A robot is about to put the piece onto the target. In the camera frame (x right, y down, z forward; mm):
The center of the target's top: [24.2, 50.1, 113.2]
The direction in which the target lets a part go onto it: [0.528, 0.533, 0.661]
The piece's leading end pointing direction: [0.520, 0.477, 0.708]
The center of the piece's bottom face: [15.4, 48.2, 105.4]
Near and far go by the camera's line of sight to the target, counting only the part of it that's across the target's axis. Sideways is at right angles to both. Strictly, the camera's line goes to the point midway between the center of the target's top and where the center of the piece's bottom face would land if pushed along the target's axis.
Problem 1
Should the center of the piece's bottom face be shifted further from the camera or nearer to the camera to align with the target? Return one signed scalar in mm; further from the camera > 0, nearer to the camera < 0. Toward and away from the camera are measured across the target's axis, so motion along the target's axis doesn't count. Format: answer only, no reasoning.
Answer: -1.1

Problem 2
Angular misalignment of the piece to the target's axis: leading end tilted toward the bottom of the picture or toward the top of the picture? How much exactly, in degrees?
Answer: Up, 3 degrees

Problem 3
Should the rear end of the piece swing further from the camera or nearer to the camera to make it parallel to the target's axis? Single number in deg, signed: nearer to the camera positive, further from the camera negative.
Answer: -3

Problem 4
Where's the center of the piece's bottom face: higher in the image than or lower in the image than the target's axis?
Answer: Lower
